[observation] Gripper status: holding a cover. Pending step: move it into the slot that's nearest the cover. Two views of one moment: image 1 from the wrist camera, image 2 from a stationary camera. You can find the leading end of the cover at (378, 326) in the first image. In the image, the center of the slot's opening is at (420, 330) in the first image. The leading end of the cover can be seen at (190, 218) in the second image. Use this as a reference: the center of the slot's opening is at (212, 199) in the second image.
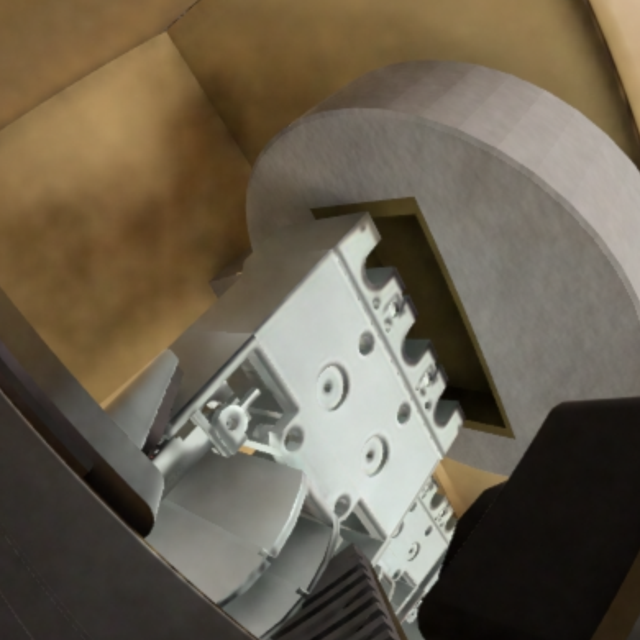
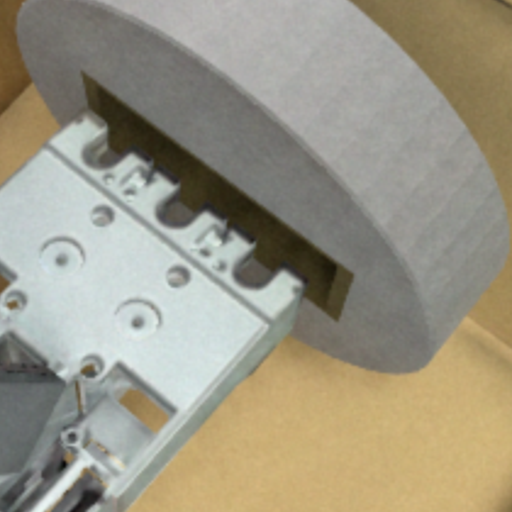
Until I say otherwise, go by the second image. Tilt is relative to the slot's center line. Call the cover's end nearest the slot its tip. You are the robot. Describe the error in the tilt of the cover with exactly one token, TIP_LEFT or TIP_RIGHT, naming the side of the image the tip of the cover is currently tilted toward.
TIP_RIGHT
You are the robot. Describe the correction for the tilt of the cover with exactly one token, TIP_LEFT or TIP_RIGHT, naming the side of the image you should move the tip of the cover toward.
TIP_LEFT
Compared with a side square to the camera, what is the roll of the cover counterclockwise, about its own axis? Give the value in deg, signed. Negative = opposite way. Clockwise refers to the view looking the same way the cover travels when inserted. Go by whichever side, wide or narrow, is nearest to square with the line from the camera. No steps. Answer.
+16
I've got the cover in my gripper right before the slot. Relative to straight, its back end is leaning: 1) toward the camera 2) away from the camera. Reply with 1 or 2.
1
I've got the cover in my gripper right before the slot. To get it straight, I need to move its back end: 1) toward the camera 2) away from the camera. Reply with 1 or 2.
2
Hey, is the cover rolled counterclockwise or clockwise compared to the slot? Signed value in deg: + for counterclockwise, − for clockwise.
0
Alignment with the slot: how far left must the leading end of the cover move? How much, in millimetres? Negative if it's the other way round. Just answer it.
-0.9
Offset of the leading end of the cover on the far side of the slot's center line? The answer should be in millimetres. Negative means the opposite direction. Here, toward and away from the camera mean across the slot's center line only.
+11.9
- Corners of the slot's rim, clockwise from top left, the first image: (321, 221), (415, 213), (506, 428), (421, 409)
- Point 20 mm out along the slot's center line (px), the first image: (381, 379)
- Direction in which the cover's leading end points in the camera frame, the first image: [0.60, -0.59, 0.54]
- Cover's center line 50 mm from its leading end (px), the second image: (61, 351)
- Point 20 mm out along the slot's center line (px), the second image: (162, 255)
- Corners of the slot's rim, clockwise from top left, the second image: (95, 83), (337, 265), (324, 309), (106, 143)
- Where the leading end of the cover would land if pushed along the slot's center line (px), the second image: (201, 207)
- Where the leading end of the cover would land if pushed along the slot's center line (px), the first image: (386, 317)
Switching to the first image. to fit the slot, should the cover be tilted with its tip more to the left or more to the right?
right
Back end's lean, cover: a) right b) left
a
